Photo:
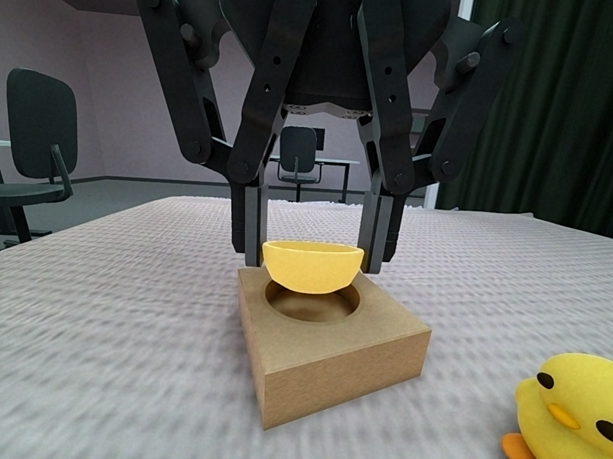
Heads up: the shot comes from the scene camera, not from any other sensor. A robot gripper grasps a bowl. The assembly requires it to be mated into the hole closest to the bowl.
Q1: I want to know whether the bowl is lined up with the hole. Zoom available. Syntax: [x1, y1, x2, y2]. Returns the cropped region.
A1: [210, 200, 400, 390]
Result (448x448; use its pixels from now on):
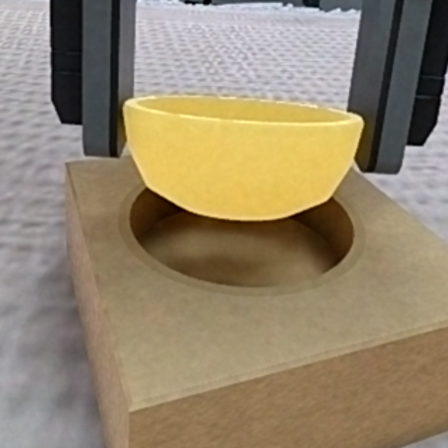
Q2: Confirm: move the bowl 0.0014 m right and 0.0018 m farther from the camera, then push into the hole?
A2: Not yet. Tilt the bowl's rear end 15° closer to the camera, pivoting on its leading end. Then make that move, and guide it straight in.
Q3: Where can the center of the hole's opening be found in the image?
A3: [241, 214]
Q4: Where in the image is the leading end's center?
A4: [236, 201]
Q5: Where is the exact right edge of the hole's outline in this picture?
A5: [353, 224]
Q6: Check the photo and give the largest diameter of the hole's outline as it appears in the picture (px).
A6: 225 px
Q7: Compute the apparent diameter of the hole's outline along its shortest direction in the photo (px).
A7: 122 px
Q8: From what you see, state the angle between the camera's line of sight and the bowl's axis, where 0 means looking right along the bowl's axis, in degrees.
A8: 75°
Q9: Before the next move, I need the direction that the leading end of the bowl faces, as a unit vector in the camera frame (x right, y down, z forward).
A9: [-0.07, 1.00, 0.04]
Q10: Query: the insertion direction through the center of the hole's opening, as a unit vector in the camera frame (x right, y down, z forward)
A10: [-0.07, 0.95, 0.29]
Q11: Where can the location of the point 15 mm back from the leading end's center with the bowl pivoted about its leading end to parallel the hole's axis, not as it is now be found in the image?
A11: [241, 136]
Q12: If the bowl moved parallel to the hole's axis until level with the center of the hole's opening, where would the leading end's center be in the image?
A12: [234, 218]
